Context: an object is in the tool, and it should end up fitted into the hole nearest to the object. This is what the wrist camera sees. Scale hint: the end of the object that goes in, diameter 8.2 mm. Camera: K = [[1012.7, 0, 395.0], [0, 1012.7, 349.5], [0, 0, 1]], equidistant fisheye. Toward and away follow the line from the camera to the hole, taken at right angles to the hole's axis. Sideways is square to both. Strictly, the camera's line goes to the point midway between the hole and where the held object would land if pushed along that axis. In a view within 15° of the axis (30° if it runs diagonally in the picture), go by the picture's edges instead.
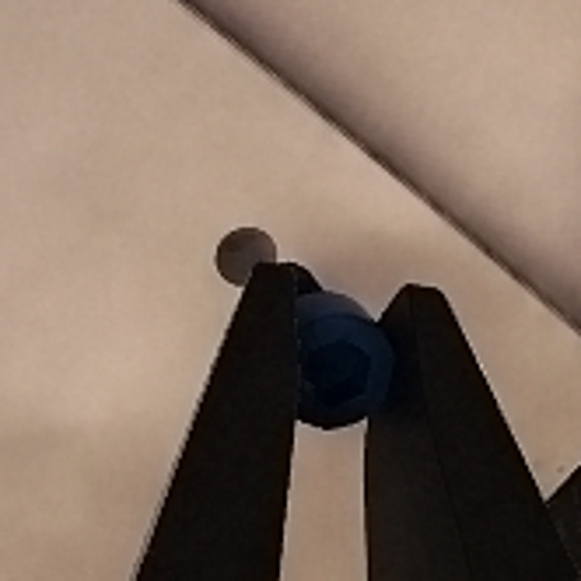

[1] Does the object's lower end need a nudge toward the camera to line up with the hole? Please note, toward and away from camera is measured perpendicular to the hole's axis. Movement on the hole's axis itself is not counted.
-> no

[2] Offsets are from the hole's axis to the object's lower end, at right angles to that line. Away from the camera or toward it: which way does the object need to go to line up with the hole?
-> away
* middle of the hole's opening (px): (246, 257)
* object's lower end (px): (284, 292)
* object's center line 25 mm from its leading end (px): (330, 363)
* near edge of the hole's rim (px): (234, 231)
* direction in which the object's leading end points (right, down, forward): [-0.29, -0.35, 0.89]
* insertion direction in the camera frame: [-0.30, -0.44, 0.85]
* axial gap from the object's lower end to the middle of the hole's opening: 19 mm
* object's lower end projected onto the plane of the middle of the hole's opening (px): (257, 239)
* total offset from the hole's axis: 3 mm
